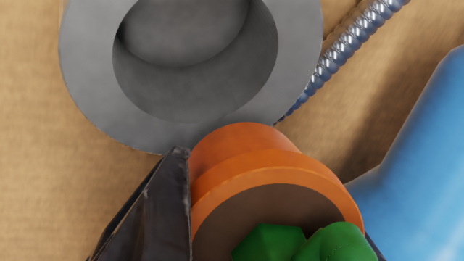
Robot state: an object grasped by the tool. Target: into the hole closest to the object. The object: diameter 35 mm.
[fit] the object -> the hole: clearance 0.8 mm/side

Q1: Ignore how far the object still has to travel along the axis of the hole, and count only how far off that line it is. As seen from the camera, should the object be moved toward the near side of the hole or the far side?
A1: near

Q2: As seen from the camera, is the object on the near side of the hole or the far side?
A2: far

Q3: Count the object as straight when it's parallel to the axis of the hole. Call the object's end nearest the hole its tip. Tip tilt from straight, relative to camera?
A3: 15.2° away from the camera.

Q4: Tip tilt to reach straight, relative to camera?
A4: 15.2° toward the camera.
